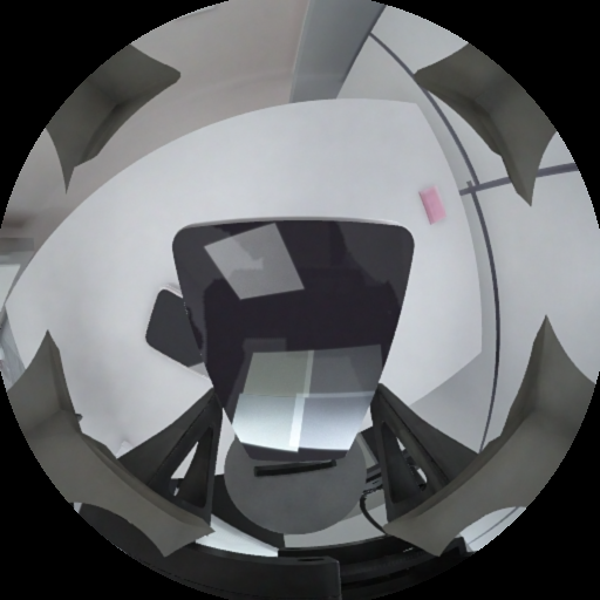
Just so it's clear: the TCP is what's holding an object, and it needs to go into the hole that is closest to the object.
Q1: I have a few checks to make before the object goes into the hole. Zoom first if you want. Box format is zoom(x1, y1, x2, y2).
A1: zoom(160, 160, 510, 510)
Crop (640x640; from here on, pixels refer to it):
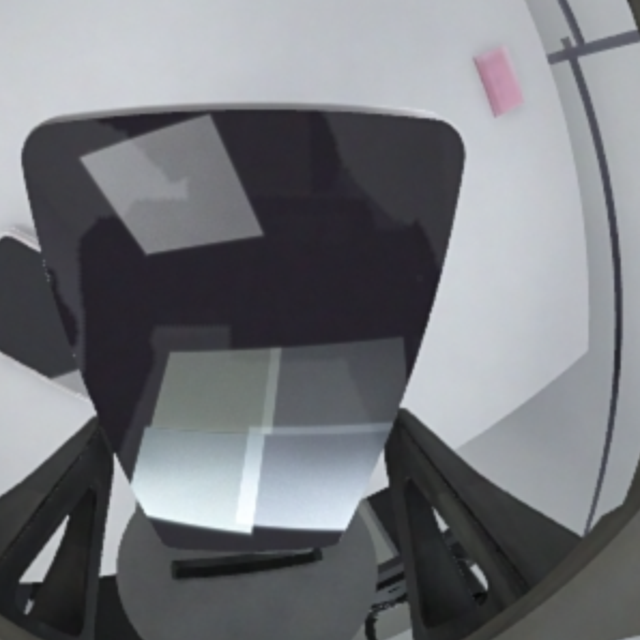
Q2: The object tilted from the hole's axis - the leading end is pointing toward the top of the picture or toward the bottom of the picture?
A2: Down
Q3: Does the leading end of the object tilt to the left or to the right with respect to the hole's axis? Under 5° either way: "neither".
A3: neither
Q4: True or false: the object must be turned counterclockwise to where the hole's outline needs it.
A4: True
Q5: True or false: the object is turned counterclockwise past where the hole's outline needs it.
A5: False
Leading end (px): (251, 543)
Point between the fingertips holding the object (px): (248, 433)
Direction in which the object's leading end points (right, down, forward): [0.00, 0.88, 0.47]
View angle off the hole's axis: 13°
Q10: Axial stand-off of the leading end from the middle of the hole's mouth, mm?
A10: Hard to tell from nearly end-on: probably 16 to 39 mm. A side view would settle it.
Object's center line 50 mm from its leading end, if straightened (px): (253, 503)
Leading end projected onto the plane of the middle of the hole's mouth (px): (250, 561)
